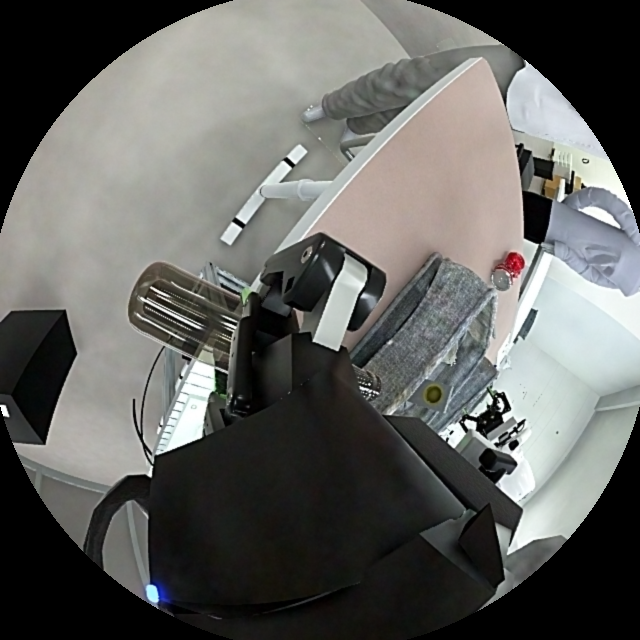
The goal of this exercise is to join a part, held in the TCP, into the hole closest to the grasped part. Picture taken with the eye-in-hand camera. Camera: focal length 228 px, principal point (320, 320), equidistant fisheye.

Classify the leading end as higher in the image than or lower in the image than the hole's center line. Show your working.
Leading end at (373, 388), hole at (433, 394)
Gap along the axis ≈ 199.8 mm
Pushed straight in, it lands at (432, 398)
Its miss has a component of 4.5 px down in the image
Scale that way ≈ 0.62 px/mm
Offset = 4.5 / 0.62 = 7.3 mm
Answer: Lower
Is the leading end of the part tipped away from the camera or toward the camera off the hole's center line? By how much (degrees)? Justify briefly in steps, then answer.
If it were straight, the part would be seen about 30° from end-on
It's seen about 52° from end-on
Its rear end leans 52 - 30 = 22° away from the camera, so its leading end points toward the camera
Answer: Toward, 22 degrees
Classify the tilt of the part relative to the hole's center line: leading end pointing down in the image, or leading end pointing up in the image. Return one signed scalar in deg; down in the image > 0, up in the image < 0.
5
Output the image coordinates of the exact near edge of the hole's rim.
(441, 395)
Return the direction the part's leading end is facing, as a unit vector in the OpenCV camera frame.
[0.85, 0.40, 0.33]
